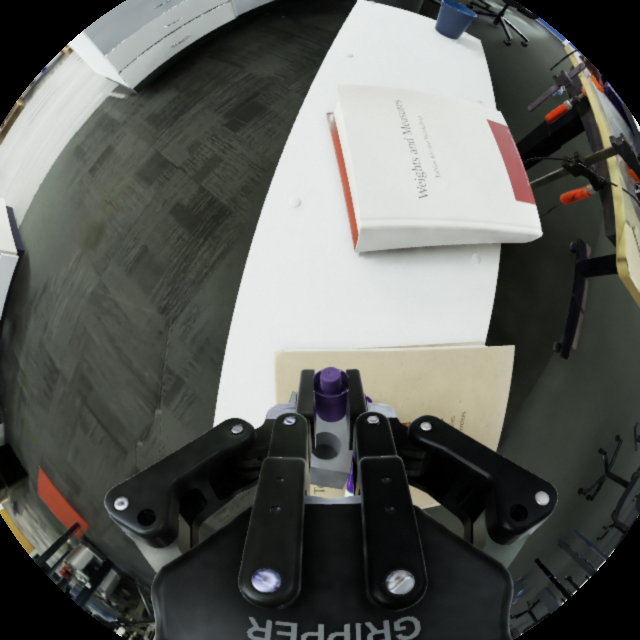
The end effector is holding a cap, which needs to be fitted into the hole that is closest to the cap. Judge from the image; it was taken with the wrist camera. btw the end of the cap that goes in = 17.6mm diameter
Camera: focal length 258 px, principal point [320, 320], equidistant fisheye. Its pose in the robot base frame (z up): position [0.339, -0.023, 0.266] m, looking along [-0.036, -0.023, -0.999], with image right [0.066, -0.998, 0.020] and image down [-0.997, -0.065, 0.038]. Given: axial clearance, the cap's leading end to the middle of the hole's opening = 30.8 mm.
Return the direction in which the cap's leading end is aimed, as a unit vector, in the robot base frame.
[-0.83, -0.11, -0.55]
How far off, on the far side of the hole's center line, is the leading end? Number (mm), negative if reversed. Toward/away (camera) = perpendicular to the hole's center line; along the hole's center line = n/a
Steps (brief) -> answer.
Leading end at [331, 410], hole at [325, 445]
Gap along the axis ≈ 30.8 mm
Pushed straight in, it lands at [326, 437]
Its miss has a component of 7.8 px to the far side
Scale that way ≈ 1.39 px/mm
Offset = 7.8 / 1.39 = 5.6 mm
=> 5.6
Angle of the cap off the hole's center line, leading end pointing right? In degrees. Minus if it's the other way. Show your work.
Leading end at [331, 410]
20 mm back along its center line: [331, 386]
If it were straight, that would be at [335, 386]
The difference has a component of 4.5 px left
At about 2.13 px/mm, that's 4.5 / 2.13 = 2.1 mm
Its rear end leans asin(2.1 / 20) = 6° that way, so its leading end points right
=> 6
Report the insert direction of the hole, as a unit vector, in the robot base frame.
[-0.84, 0.00, -0.54]
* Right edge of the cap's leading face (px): [346, 411]
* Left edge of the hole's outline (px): [309, 442]
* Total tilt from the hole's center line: 6 degrees
